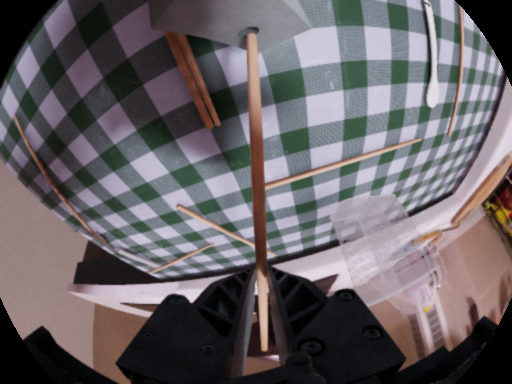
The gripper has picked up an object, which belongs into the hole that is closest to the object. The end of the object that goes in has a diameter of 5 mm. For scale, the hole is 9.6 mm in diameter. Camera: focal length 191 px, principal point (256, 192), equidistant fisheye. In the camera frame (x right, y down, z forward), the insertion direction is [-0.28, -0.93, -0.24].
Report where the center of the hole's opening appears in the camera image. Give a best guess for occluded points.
(248, 32)
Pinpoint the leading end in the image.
(251, 34)
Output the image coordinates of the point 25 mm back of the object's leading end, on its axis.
(253, 86)
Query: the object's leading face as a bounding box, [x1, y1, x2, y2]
[246, 32, 256, 36]
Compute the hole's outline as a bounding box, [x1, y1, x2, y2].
[237, 26, 259, 38]
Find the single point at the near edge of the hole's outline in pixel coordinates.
(246, 27)
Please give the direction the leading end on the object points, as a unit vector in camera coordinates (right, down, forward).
[-0.04, -0.93, -0.35]
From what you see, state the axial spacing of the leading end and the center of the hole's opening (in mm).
2.5
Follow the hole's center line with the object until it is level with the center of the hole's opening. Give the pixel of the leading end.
(249, 30)
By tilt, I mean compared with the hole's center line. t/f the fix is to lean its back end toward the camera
true
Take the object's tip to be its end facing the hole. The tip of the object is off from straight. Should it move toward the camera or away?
away
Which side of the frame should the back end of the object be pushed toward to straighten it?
Right
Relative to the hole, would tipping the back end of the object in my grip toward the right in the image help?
Yes
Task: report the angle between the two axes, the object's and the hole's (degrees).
15
